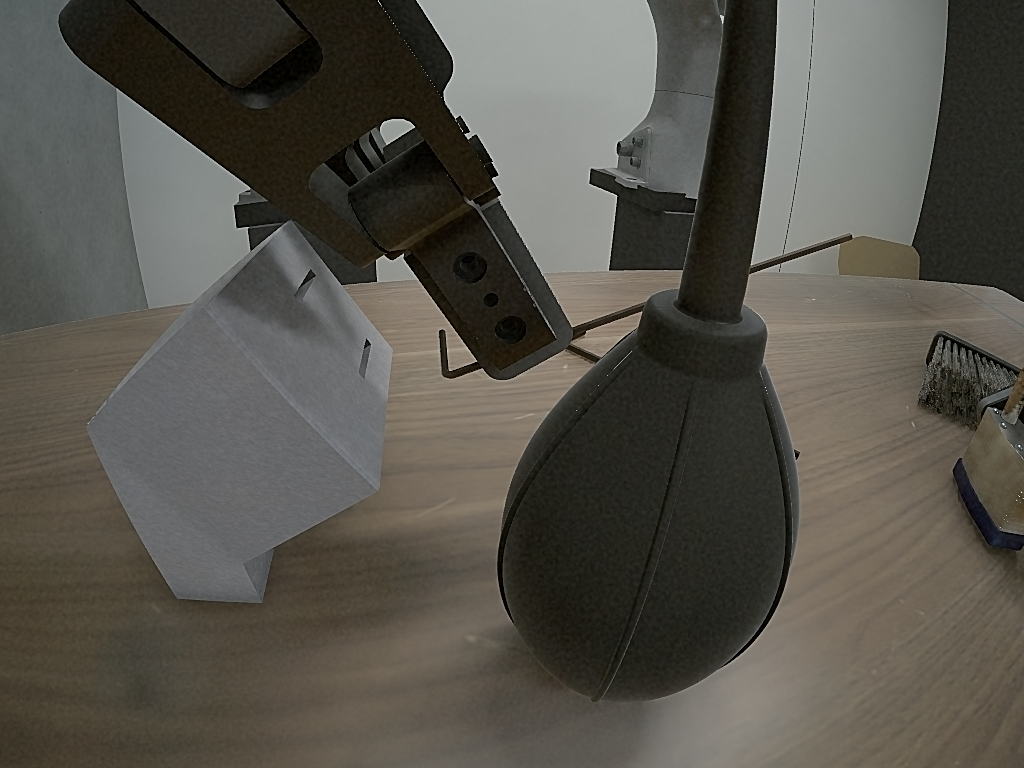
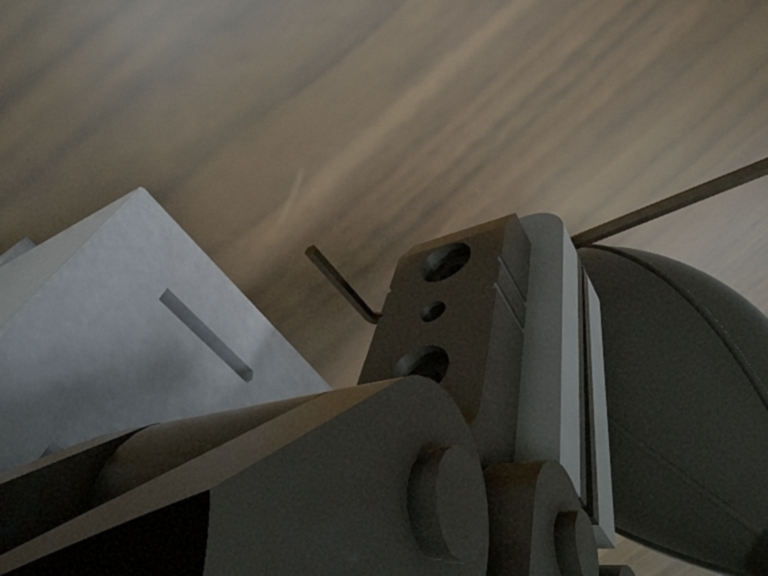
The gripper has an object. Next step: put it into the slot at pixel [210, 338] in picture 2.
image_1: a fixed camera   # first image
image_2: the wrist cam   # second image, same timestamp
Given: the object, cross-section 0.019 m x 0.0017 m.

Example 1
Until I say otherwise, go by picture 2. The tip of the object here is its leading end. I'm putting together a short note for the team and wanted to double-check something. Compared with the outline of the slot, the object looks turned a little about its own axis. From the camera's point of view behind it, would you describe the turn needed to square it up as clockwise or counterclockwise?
Clockwise

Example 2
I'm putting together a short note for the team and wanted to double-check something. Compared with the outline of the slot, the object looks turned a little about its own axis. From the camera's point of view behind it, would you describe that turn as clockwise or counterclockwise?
Counterclockwise

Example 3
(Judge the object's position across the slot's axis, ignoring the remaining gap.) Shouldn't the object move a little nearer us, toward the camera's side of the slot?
Yes

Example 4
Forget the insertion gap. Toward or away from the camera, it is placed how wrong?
Too far away from the camera

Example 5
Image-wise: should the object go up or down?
Down

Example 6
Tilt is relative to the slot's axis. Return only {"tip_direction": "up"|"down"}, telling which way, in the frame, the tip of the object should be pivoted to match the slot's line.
{"tip_direction": "up"}

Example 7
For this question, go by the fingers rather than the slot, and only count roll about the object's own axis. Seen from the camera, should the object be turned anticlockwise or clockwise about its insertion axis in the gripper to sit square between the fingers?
Clockwise

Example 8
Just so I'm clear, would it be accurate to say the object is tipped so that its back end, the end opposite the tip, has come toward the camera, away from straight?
No
